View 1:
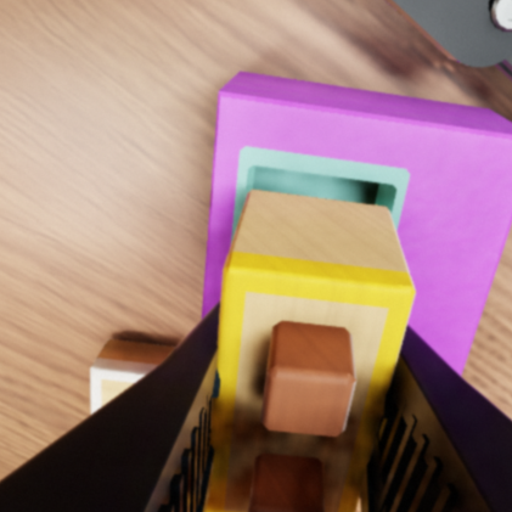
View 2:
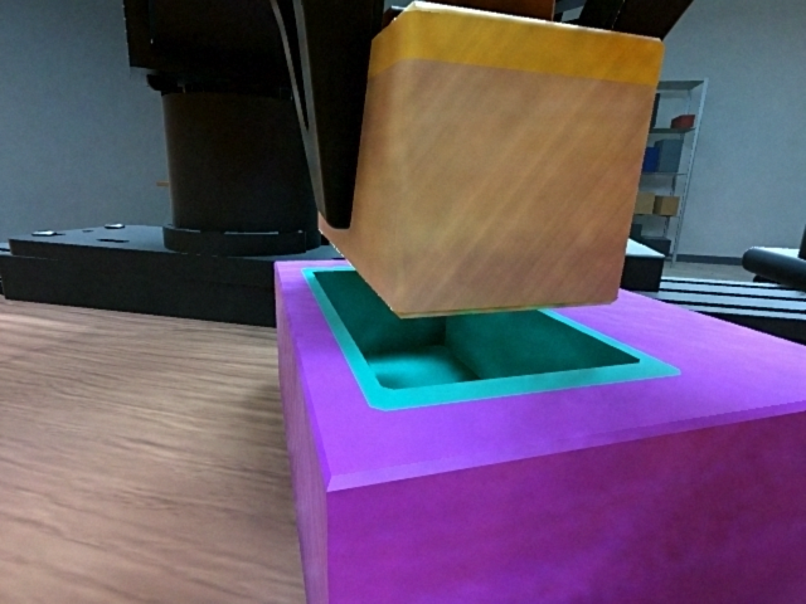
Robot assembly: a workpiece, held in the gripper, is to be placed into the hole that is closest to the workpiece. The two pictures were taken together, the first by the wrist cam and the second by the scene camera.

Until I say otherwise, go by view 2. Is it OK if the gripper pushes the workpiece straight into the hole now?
Not yet. Tilt the workpiece's back end 2.3° away from the camera, pivoting on its leading end. Then guide it straight in.
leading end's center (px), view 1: (301, 312)
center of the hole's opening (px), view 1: (303, 295)
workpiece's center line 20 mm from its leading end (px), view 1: (298, 373)
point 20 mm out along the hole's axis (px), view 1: (302, 346)
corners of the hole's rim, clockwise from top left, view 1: (248, 164), (397, 185), (348, 401), (225, 387)
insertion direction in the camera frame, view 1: [-0.01, -0.37, 0.93]
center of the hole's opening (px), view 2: (429, 303)
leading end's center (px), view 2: (427, 259)
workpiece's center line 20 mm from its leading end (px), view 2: (433, 145)
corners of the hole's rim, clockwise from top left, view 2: (311, 271), (447, 267), (646, 362), (383, 390)
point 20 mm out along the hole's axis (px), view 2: (434, 194)
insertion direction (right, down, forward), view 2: [-0.03, 0.97, 0.26]
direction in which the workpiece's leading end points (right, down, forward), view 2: [-0.04, 0.95, 0.30]
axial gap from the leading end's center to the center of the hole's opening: 0.83 cm
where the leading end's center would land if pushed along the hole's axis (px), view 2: (425, 302)
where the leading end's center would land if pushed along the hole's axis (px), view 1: (302, 293)

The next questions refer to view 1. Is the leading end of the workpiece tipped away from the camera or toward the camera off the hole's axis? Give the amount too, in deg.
toward, 2.4°

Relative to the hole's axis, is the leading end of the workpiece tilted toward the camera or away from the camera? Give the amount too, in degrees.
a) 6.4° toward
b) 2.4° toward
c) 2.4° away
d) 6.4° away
b

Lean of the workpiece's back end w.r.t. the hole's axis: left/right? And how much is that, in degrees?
left, 0.4°

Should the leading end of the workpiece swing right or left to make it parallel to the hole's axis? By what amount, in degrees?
left, 0.4°
